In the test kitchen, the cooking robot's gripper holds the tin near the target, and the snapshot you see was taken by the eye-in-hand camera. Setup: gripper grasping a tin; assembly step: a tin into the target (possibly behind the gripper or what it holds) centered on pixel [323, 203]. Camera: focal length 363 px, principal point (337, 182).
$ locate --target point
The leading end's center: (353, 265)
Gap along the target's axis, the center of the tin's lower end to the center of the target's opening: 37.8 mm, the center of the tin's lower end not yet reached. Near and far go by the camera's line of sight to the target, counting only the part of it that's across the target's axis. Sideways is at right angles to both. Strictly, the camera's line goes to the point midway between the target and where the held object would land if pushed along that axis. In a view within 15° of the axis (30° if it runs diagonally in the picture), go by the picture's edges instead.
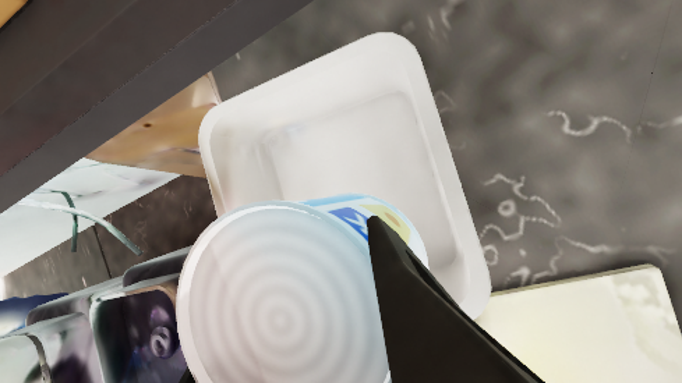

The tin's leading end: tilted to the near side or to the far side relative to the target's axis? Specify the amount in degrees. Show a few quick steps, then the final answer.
If it were straight, the tin would be seen about 23° from end-on
It's seen about 21° from end-on
Its tail end leans 23 - 21 = 2° to the near side, so its leading end points to the far side
=> Far side, 2°
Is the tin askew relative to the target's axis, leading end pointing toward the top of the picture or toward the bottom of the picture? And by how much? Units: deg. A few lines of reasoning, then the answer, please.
Leading end at (353, 265)
50 mm back along its center line: (314, 294)
If it were straight, that would be at (313, 298)
The difference has a component of 2.6 px toward the top of the picture
At about 2.73 px/mm, that's 2.6 / 2.73 = 1.0 mm
Its tail end leans asin(1.0 / 50) = 1° that way, so its leading end points toward the bottom of the picture
=> Down, 1°
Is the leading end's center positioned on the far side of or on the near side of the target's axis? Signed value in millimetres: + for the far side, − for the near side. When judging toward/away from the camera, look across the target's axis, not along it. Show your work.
Leading end at (353, 265), target at (323, 203)
Gap along the axis ≈ 37.8 mm
Pushed straight in, it lands at (372, 249)
Its miss has a component of 25.0 px to the near side
Scale that way ≈ 1.52 px/mm
Offset = 25.0 / 1.52 = 16.4 mm
=> -16.4
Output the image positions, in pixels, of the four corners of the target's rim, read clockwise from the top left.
(202, 124), (396, 38), (481, 306), (262, 343)
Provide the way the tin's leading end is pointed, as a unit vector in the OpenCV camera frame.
[0.33, 0.00, 0.94]
